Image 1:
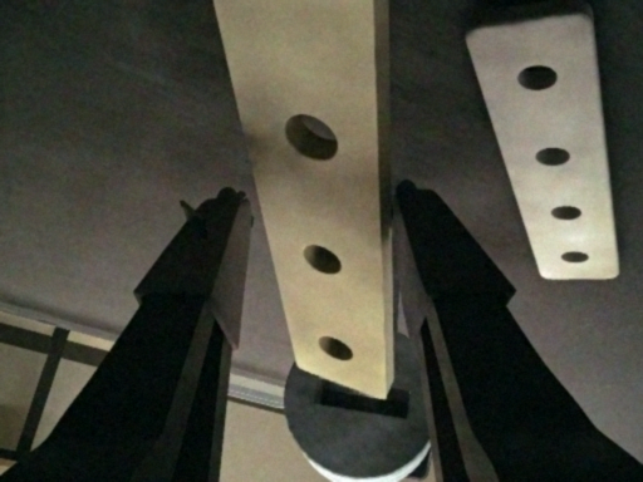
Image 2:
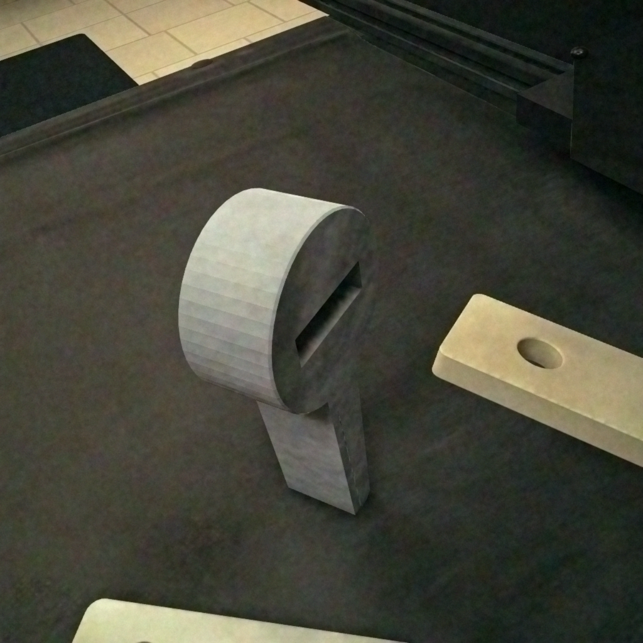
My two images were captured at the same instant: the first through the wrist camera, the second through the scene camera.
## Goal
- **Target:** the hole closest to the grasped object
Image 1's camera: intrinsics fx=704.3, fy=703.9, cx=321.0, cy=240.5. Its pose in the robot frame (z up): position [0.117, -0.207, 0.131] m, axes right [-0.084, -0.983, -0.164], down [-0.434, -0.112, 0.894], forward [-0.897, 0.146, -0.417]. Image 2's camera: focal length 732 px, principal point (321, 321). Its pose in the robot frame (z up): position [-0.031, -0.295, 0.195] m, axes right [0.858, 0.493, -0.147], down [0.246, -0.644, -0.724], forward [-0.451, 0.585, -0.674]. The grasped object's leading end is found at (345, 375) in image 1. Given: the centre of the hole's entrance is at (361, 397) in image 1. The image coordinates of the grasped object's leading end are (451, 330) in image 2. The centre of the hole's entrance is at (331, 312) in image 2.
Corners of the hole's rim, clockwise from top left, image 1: (318, 376), (410, 390), (406, 418), (313, 403)
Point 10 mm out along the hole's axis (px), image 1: (360, 389)
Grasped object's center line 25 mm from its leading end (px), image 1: (340, 327)
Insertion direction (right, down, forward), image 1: [0.08, 0.43, 0.90]
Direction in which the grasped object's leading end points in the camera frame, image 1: [0.08, 0.65, 0.76]
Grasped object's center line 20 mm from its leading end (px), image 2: (539, 367)
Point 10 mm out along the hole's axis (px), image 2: (368, 323)
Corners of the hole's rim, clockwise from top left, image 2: (358, 260), (362, 288), (301, 368), (294, 340)
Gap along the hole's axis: 0.0290 m
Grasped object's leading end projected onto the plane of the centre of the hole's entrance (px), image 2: (337, 299)
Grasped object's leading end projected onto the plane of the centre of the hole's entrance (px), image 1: (350, 399)
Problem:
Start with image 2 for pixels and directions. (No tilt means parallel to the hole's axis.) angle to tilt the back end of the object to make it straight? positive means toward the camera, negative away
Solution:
+12°
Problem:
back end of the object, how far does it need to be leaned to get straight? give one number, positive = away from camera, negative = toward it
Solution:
-12°
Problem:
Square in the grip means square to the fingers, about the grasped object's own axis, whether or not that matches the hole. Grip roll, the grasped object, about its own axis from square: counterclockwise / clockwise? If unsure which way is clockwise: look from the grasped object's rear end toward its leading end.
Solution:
Clockwise
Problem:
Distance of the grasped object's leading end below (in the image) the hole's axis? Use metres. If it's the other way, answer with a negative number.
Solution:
-0.0034
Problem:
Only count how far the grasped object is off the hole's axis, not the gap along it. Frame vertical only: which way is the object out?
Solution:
Toward the top
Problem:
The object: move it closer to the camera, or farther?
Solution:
Closer
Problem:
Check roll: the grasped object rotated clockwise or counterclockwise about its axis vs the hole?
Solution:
Clockwise
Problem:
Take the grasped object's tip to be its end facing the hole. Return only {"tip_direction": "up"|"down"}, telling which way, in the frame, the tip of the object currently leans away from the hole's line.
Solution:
{"tip_direction": "up"}
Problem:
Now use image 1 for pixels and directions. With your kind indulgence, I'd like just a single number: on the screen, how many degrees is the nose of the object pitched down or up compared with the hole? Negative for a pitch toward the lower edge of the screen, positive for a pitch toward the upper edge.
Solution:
-15°
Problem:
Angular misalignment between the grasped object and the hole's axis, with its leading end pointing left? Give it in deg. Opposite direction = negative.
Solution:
0
